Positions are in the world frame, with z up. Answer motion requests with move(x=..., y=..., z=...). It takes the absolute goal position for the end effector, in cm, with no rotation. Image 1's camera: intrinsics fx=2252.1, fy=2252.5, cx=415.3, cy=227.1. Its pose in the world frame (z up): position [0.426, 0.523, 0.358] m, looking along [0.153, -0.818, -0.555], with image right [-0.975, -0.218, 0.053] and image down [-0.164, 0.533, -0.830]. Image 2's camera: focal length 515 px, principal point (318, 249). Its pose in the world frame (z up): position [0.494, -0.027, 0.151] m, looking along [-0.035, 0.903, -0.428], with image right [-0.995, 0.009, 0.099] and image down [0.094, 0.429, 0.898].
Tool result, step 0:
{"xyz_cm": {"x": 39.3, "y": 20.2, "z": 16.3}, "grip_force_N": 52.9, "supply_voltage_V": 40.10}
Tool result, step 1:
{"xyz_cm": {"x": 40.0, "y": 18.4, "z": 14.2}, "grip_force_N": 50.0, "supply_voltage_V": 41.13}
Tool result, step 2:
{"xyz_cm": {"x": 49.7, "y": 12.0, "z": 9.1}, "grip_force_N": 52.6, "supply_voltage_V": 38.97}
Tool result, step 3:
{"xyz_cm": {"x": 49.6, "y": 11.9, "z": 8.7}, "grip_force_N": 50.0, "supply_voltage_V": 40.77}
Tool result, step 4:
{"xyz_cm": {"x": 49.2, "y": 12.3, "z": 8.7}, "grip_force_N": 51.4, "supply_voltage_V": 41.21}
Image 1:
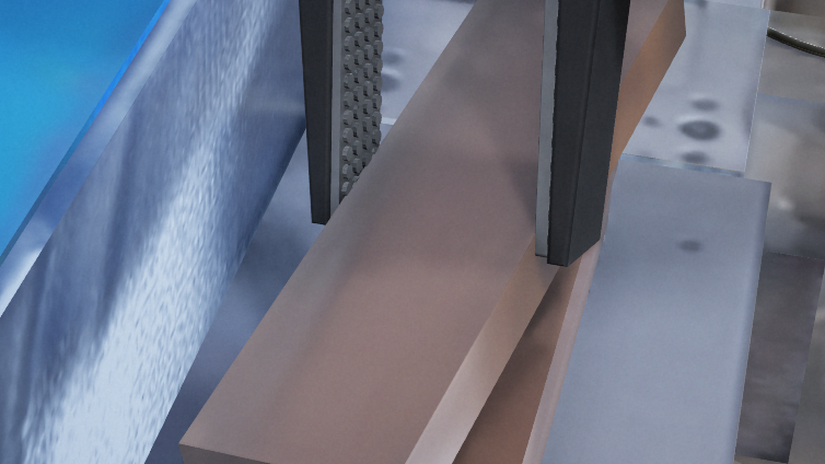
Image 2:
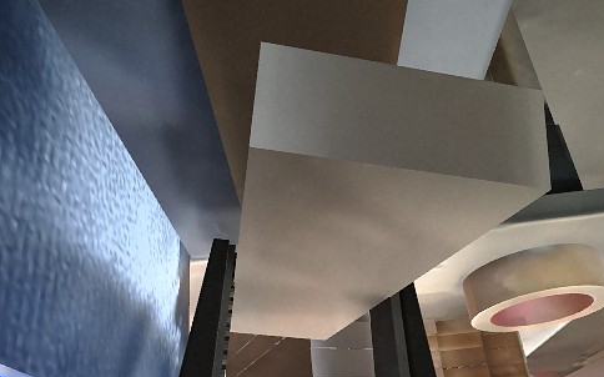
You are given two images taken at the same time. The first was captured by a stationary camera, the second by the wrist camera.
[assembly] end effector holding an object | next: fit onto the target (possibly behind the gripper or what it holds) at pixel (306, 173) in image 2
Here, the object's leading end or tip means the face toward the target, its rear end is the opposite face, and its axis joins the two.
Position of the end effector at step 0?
{"x": 39.3, "y": 20.2, "z": 16.3}
